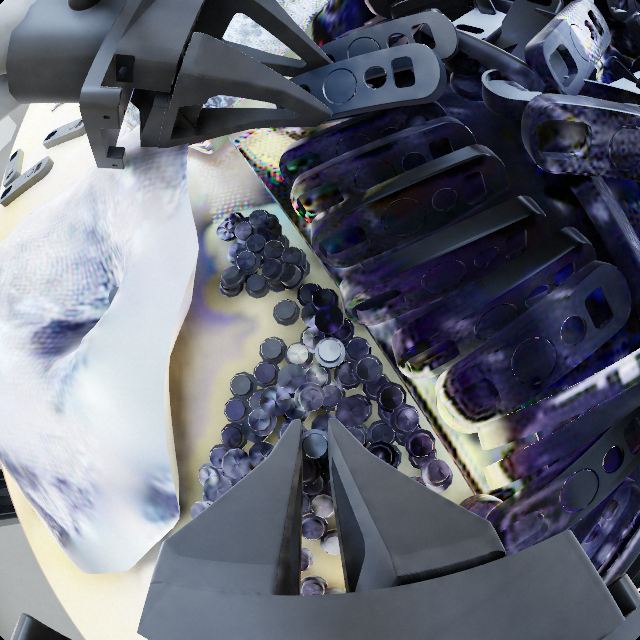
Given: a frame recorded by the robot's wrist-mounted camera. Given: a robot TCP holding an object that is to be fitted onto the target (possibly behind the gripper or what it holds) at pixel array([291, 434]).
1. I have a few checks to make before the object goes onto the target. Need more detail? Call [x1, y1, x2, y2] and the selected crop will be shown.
[240, 380, 370, 510]
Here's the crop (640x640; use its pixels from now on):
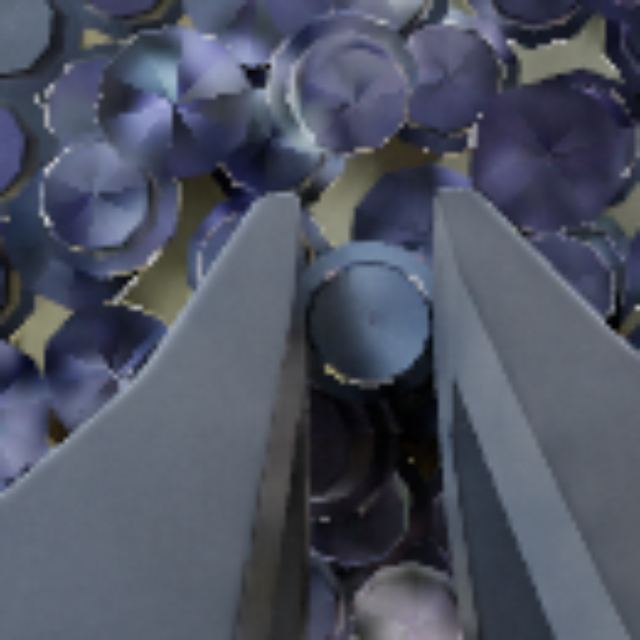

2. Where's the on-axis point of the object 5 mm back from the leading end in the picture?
(369, 323)

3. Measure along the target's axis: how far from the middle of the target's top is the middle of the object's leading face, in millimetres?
Can't tell exactly from nearly end-on: probably 0 to 11 mm. A side view would settle it.

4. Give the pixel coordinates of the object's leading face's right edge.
(450, 321)

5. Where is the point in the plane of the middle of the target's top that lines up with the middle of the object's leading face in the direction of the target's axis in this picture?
(372, 315)

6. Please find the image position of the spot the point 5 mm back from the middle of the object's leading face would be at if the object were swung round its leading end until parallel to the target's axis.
(362, 326)

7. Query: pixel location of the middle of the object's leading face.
(367, 321)

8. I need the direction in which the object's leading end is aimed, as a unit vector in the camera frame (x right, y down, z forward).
[-0.05, 0.37, 0.93]

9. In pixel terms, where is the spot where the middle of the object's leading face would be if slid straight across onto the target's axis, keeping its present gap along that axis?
(241, 271)

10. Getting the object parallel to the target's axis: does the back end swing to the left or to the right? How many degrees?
left, 6.1°

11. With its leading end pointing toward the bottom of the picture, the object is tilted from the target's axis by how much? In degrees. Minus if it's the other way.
3.4

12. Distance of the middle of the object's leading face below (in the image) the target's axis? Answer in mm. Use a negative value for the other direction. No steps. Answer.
4.0

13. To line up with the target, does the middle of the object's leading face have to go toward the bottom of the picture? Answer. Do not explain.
no

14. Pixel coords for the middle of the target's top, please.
(253, 267)

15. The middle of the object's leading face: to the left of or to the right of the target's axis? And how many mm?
right, 10.1 mm

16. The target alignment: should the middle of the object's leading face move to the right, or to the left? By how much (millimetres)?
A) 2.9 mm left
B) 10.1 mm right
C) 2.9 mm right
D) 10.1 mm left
D
